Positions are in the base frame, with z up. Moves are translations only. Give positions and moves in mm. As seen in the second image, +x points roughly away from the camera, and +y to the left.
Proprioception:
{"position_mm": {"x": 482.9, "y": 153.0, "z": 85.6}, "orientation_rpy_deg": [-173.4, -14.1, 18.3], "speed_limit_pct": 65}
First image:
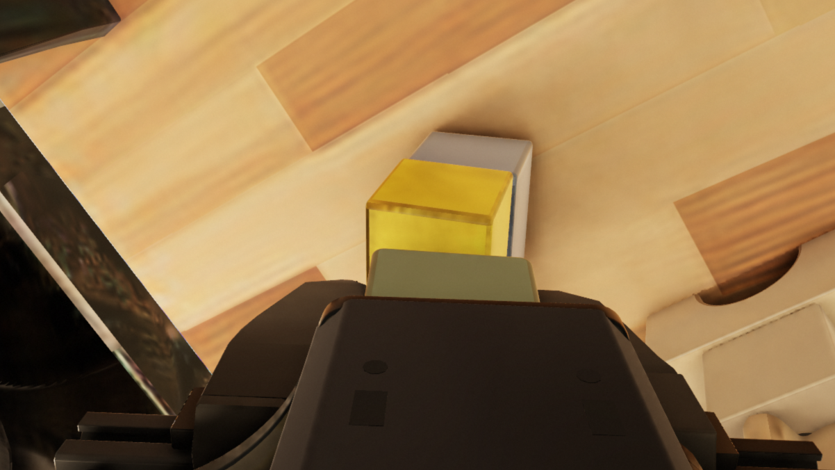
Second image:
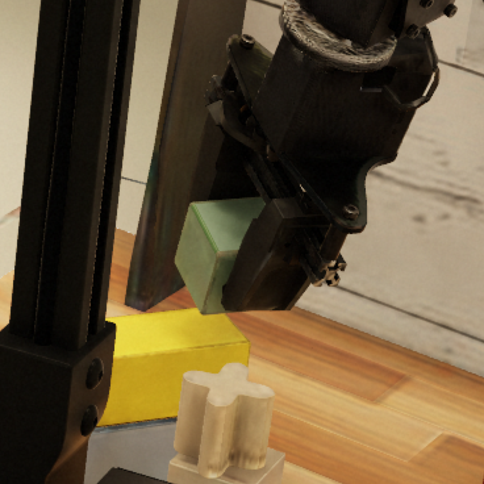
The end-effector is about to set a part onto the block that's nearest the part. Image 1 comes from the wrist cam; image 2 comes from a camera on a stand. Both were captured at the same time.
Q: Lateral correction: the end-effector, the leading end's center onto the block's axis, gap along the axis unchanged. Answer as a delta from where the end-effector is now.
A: {"x": 3.6, "y": 20.6, "z": 0.0}
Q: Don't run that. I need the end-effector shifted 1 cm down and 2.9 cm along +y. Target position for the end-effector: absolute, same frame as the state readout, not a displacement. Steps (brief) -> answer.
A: Now at {"x": 482.9, "y": 153.0, "z": 85.6}
Move by {"x": 0.0, "y": 29.0, "z": -10.0}
x: 482.9 + 0.0 = 482.9
y: 153.0 + 29.0 = 182.0
z: 85.6 - 10.0 = 75.6
Answer: {"x": 482.9, "y": 182.0, "z": 75.6}
